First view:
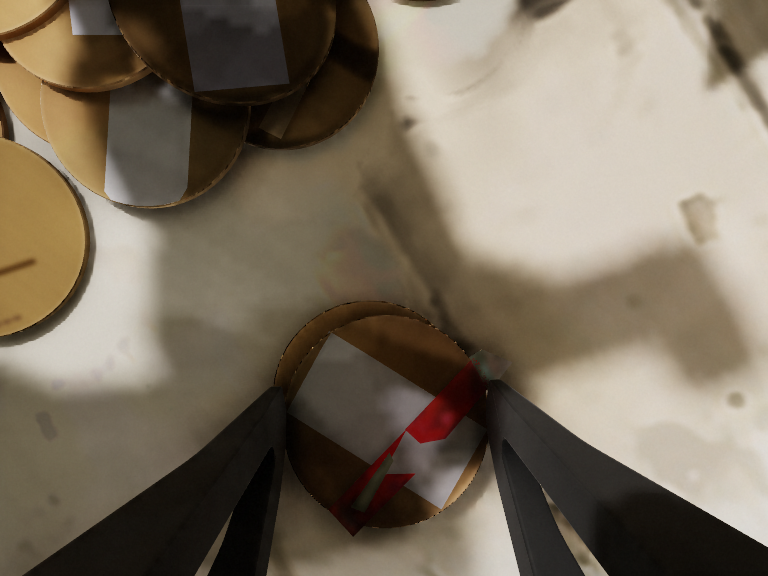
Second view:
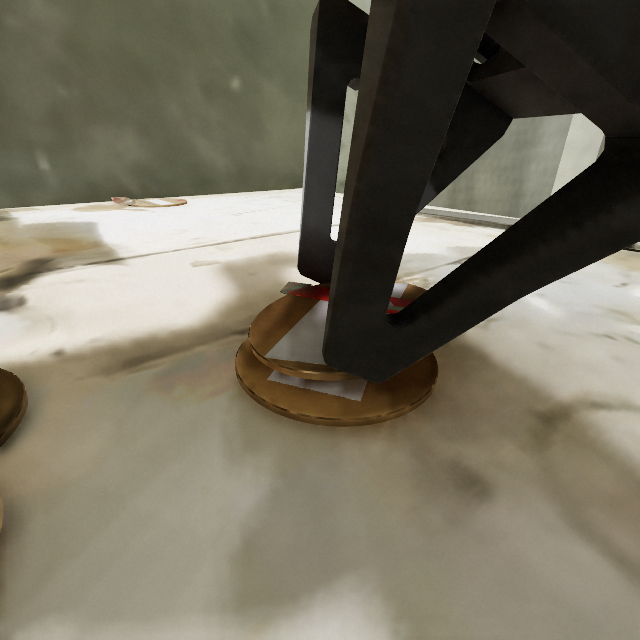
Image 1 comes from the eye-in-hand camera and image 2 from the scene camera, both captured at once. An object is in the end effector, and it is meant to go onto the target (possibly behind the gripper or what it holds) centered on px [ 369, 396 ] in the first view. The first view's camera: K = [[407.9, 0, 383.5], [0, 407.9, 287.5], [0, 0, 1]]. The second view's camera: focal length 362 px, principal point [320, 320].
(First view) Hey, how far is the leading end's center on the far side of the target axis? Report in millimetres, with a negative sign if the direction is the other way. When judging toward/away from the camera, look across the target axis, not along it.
3.8

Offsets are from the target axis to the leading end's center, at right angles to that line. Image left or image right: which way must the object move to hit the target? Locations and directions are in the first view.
Image left

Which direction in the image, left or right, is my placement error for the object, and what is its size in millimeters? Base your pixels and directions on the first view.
Right, 4.4 mm

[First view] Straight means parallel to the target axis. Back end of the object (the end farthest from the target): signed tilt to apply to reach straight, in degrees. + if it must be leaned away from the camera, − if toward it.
9°

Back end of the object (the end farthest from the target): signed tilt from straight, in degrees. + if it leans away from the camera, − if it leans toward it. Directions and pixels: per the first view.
-9°
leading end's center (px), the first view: [386, 417]
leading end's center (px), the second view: [346, 321]
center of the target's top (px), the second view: [335, 352]
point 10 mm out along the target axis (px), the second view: [337, 320]
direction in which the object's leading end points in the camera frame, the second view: [0.13, 0.88, 0.45]
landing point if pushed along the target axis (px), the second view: [345, 343]
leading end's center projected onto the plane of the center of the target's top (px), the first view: [385, 408]

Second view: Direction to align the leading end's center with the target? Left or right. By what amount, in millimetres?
left, 2.6 mm

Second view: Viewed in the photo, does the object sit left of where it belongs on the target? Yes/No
No

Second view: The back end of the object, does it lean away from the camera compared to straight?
No
